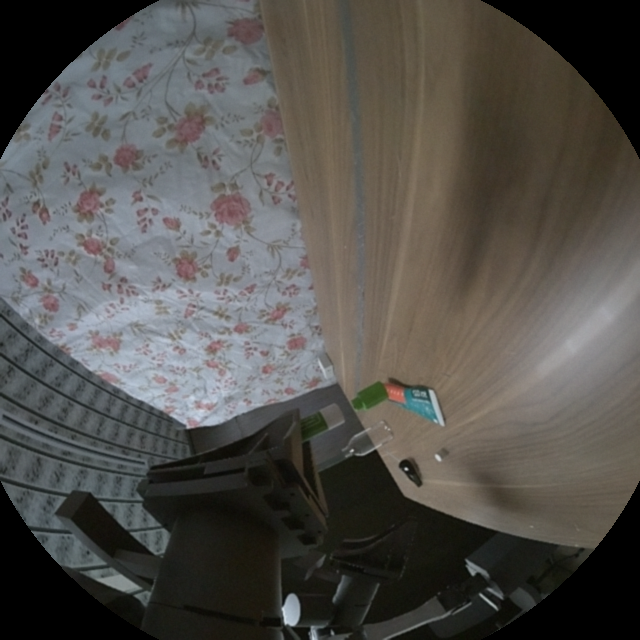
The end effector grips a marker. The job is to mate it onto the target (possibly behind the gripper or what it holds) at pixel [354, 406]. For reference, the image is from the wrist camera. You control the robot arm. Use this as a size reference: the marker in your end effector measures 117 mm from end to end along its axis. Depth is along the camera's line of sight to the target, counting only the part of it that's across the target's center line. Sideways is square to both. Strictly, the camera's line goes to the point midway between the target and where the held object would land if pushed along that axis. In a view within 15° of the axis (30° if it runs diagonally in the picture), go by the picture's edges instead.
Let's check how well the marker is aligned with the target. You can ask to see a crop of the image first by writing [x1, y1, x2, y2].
[290, 360, 390, 460]
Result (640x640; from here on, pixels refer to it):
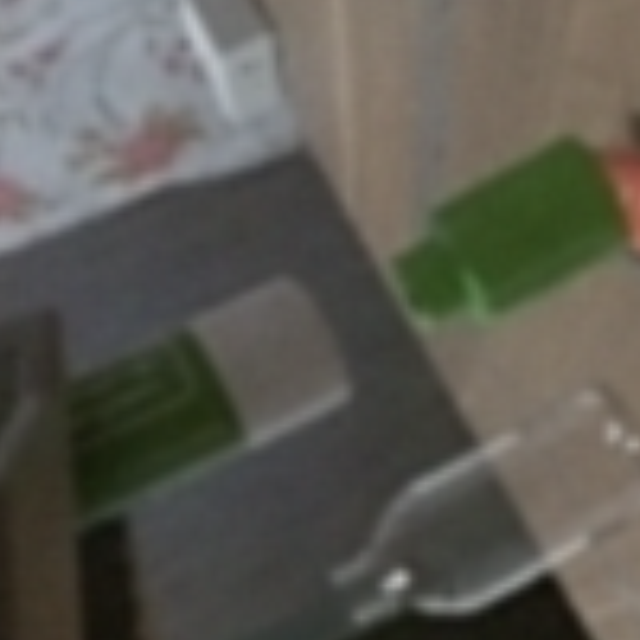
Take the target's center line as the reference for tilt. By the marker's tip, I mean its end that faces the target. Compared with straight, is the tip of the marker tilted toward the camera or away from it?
The tip is tilted 6° away from the camera.
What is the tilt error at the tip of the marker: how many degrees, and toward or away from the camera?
6° away from the camera
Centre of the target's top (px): (409, 295)
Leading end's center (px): (318, 336)
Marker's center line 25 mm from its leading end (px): (133, 426)
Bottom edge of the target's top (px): (430, 332)
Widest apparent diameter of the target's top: 84 px
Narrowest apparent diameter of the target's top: 12 px
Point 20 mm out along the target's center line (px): (265, 370)
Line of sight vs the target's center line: 82°
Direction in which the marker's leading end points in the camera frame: [0.89, -0.36, 0.27]
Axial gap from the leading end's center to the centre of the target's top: 12.4 mm
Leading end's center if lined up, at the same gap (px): (320, 342)
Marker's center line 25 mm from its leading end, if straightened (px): (134, 427)
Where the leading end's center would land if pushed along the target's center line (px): (407, 290)
